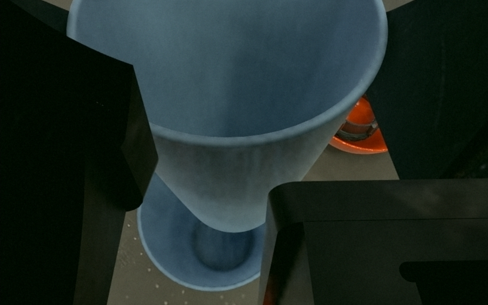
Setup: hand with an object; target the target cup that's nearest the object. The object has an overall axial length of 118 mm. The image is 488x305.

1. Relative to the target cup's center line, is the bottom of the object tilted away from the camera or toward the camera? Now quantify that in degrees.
Toward, 4.8 degrees
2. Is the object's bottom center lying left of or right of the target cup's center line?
Right
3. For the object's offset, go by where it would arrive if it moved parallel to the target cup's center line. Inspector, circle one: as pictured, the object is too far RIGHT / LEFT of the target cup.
Right
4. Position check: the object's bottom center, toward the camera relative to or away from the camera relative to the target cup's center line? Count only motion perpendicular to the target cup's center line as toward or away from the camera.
Away
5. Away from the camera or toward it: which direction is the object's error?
Away from the camera.
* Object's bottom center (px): (234, 183)
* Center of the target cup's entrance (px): (215, 207)
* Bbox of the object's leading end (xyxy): [184, 139, 283, 233]
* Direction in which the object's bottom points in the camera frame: [-0.01, 0.46, 0.89]
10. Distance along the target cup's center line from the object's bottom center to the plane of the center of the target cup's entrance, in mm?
Hard to tell from nearly end-on: about 0 to 8 mm. A side view would settle it.
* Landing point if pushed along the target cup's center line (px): (234, 185)
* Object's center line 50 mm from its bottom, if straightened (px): (233, 148)
